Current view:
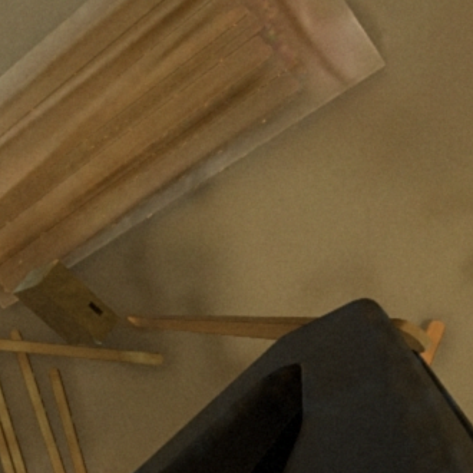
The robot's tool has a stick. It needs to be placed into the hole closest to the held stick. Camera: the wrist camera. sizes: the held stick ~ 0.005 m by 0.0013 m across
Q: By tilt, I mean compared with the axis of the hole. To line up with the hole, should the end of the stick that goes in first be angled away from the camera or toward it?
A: toward
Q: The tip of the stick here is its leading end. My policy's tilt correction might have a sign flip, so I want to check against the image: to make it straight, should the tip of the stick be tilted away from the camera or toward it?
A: The tip should be tilted toward the camera.
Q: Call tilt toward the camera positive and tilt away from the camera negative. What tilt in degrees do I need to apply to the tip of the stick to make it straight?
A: +13°
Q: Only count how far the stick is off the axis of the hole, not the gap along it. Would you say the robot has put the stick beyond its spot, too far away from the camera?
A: Yes
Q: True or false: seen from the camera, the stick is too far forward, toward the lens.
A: False
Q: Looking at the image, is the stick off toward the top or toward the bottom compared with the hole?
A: It's off toward the bottom of the image.
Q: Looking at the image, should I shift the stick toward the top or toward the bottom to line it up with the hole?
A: Shift it toward the top of the image.
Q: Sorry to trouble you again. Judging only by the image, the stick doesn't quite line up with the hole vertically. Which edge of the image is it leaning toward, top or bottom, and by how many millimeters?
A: Bottom, 5.6 mm
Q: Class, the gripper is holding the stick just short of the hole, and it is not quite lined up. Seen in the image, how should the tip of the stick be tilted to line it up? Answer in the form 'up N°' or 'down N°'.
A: down 2°
